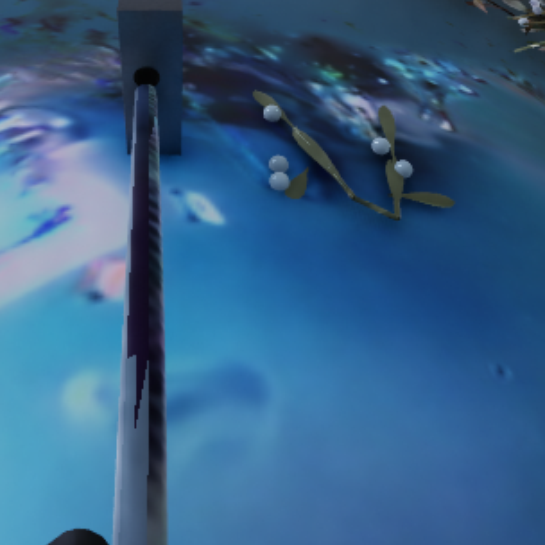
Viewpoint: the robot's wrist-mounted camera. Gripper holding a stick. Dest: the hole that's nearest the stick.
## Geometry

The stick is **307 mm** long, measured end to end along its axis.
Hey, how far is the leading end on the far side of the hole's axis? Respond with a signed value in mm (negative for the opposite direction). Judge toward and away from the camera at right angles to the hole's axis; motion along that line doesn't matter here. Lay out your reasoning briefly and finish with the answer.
Leading end at [145, 93], hole at [146, 77]
Gap along the axis ≈ 3.6 mm
Pushed straight in, it lands at [146, 90]
Its miss has a component of 12.6 px to the far side
Scale that way ≈ 1.66 px/mm
Offset = 12.6 / 1.66 = 7.6 mm
Final answer: 7.6

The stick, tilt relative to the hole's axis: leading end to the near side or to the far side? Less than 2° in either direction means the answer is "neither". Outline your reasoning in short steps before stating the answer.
Leading end at [145, 93]
50 mm back along its center line: [145, 129]
If it were straight, that would be at [142, 146]
The difference has a component of 15.7 px to the near side
At about 1.83 px/mm, that's 15.7 / 1.83 = 8.6 mm
Its rear end leans asin(8.6 / 50) = 10° that way, so its leading end points to the far side
Final answer: Far side

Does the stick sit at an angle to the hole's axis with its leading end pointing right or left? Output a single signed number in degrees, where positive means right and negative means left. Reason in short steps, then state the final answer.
Leading end at [145, 93]
50 mm back along its center line: [145, 129]
If it were straight, that would be at [142, 146]
The difference has a component of 1.9 px right
At about 2.4 px/mm, that's 1.9 / 2.4 = 0.8 mm
Its rear end leans asin(0.8 / 50) = 1° that way, so its leading end points left
Final answer: -1

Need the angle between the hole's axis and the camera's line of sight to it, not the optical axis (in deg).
28°

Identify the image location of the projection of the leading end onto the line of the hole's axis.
[146, 80]
